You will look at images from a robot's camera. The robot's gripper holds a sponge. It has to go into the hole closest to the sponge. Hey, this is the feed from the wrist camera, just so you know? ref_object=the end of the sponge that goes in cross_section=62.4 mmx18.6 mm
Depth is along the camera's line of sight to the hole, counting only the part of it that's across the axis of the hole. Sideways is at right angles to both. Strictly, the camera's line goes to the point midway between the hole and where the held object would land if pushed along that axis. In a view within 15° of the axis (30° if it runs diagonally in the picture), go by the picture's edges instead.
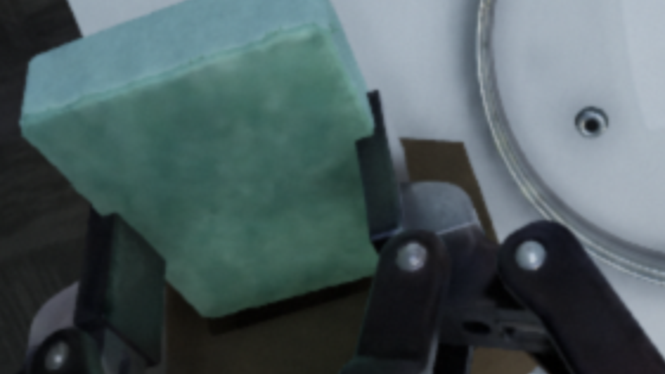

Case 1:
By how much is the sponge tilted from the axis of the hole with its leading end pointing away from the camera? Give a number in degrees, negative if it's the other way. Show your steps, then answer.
If it were straight, the sponge would be seen about 38° from end-on
It's seen about 37° from end-on
Its back end leans 38 - 37 = 1° towards the camera, so its leading end points away from the camera
So: 1

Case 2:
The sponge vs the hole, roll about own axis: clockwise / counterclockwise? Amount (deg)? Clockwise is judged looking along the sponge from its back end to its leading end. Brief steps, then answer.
Across its leading end, its midline runs from [214, 294] to [421, 235]
Matched to the hole, that would run from [214, 298] to [420, 231]
So it's rolled about 2° clockwise
So: 2° clockwise

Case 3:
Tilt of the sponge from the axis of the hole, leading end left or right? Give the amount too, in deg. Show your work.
Leading end at [315, 265]
50 mm back along its center line: [234, 148]
If it were straight, that would be at [230, 145]
The difference has a component of 2.3 px right
At about 4.77 px/mm, that's 2.3 / 4.77 = 0.5 mm
Its back end leans asin(0.5 / 50) = 1° that way, so its leading end points left
So: 1° left

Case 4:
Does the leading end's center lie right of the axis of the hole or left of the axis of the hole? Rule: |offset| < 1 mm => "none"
none

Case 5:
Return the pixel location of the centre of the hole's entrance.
[321, 270]

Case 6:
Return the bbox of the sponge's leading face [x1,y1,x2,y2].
[214, 210, 424, 317]

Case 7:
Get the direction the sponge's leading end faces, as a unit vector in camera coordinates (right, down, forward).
[0.32, 0.59, 0.74]

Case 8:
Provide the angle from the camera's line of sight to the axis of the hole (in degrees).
38

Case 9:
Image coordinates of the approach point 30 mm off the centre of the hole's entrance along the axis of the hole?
[274, 204]

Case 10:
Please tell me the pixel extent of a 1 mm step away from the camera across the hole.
3.1

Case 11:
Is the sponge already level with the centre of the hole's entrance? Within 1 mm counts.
Yes

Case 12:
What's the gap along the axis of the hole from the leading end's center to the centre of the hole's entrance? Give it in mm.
0.9 mm
